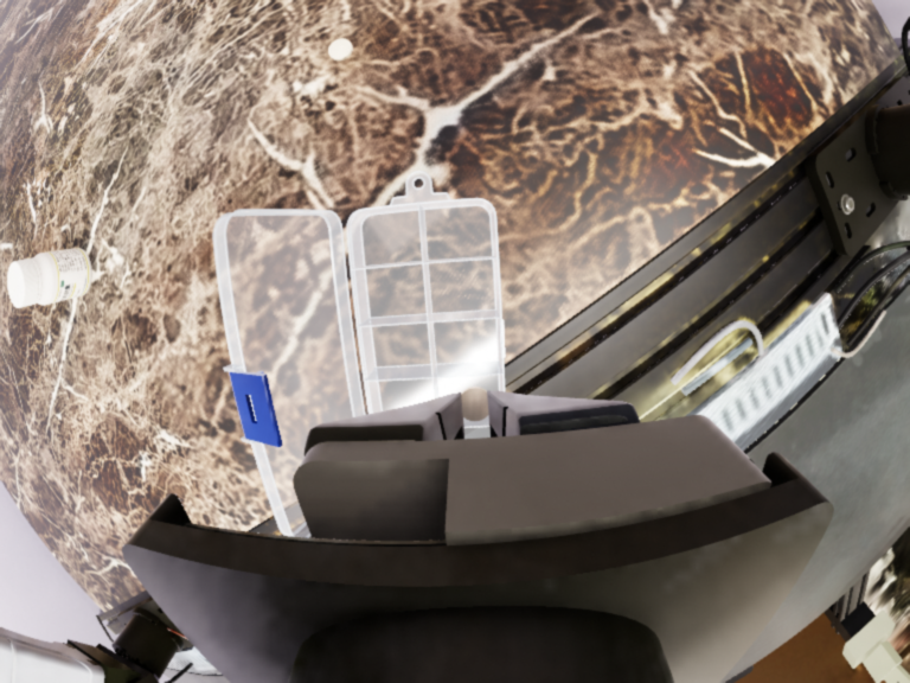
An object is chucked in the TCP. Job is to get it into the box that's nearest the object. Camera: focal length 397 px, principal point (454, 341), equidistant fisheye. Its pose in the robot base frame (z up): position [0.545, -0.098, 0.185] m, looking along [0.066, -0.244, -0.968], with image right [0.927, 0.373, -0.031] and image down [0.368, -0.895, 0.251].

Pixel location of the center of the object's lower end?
(474, 402)

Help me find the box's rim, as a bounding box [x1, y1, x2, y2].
[428, 318, 502, 376]

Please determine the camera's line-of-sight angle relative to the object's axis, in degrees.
16

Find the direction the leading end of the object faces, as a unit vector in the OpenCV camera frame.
[0.01, -0.13, 0.99]

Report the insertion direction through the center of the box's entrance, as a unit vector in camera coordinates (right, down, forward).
[0.03, -0.25, 0.97]

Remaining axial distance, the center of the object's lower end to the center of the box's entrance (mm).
34 mm

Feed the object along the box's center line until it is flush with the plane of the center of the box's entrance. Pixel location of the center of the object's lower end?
(473, 371)

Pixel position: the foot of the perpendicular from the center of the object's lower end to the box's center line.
(465, 374)

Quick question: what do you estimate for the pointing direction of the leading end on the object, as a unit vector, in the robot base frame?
[0.03, -0.12, -0.99]

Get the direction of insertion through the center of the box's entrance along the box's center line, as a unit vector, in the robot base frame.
[0.00, 0.00, -1.00]

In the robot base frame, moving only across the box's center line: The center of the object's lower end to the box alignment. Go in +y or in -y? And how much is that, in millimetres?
8 mm +y

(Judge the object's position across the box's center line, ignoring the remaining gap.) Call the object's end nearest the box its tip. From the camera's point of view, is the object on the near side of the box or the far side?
The far side.

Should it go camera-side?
Yes.

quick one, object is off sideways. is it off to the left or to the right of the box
to the right

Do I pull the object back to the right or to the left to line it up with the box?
left

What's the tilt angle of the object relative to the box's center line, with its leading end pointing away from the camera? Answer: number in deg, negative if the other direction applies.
7
